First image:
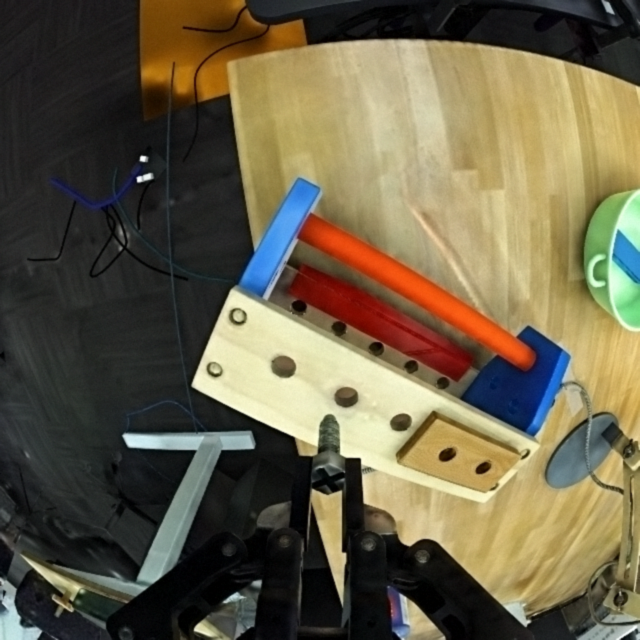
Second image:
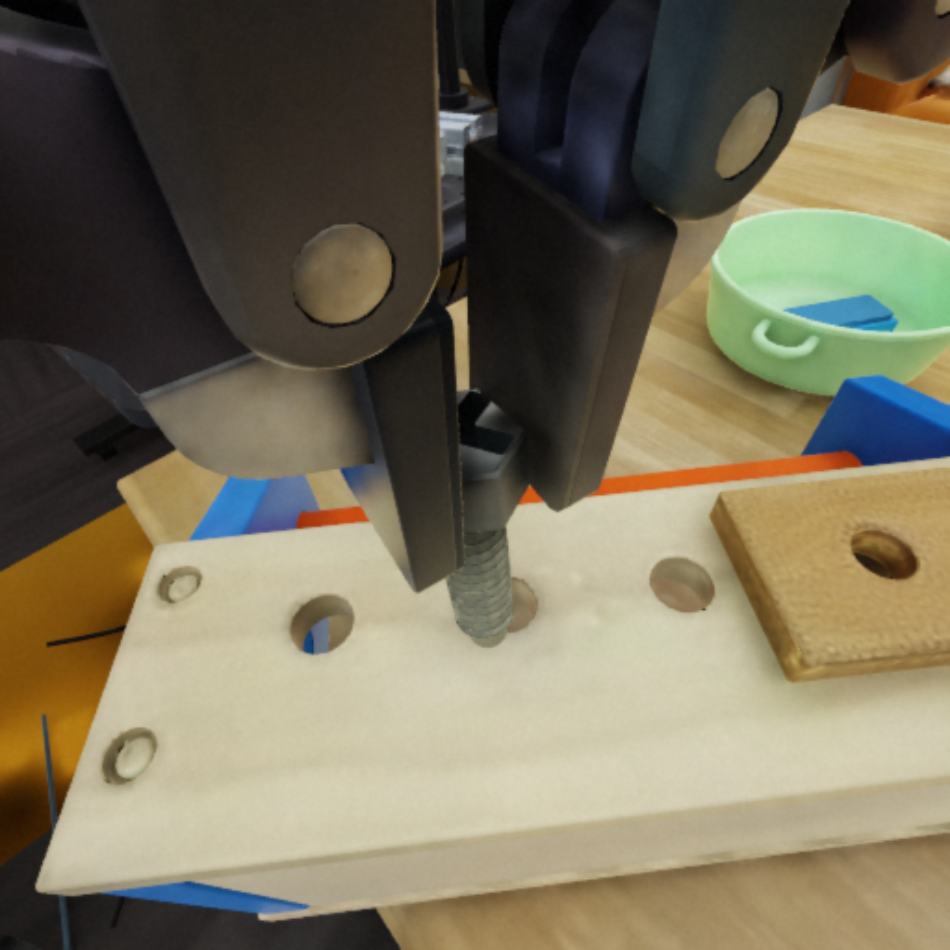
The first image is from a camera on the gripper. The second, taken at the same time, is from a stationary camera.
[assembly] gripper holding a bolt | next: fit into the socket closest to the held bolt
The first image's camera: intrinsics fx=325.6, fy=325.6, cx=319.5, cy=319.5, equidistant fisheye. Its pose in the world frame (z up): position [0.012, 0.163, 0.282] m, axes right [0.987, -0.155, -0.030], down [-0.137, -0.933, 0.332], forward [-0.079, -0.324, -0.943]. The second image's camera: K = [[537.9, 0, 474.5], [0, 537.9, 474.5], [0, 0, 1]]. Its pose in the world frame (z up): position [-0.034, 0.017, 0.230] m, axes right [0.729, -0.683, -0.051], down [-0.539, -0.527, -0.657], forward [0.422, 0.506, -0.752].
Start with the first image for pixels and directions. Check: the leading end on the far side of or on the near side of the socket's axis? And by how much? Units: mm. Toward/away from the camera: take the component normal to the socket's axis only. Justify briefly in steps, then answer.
The first image: leading end at (329, 419), socket at (346, 397)
The second image: leading end at (488, 631), socket at (504, 602)
Let g be the gap along the axis, d the offset away from the first image's camera, and s the offset to the right in the first image
s ≈ -10.0 mm
In the first image it looks 11.6 mm out along the axis: 0.55 g + 0.84 d + 0.04 s = 11.6
In the second image it looks -5.5 mm out along the axis: 0.47 g - 0.69 d + 0.55 s = -5.5
Solving: g = 10.7 mm, d = 7.3 mm
So: Far side, 7.3 mm
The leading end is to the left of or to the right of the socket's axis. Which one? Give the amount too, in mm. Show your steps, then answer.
Leading end at (329, 419), socket at (346, 397)
Gap along the axis ≈ 10.8 mm
Pushed straight in, it lands at (329, 408)
Its miss has a component of 16.9 px left
Scale that way ≈ 1.7 px/mm
Offset = 16.9 / 1.7 = 9.9 mm
So: Left, 9.9 mm
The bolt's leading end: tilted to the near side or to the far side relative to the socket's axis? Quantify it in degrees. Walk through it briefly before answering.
If it were straight, the bolt would be seen about 37° from end-on
It's seen about 32° from end-on
Its rear end leans 37 - 32 = 5° to the near side, so its leading end points to the far side
So: Far side, 5°
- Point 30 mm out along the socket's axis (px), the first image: (348, 429)
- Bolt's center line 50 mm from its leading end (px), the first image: (328, 478)
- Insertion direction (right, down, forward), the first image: [0.03, -0.33, 0.94]
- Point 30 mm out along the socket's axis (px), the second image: (503, 522)
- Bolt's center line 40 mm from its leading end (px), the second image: (463, 491)
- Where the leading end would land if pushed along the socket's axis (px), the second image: (489, 654)
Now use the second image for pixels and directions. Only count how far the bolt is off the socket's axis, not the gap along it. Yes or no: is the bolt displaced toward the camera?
Yes
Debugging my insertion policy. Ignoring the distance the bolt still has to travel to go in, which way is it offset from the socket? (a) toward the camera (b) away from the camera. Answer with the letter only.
a
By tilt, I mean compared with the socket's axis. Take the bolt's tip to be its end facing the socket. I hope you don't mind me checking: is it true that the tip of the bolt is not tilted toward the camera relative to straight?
No
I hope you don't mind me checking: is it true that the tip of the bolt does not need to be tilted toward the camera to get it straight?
Yes
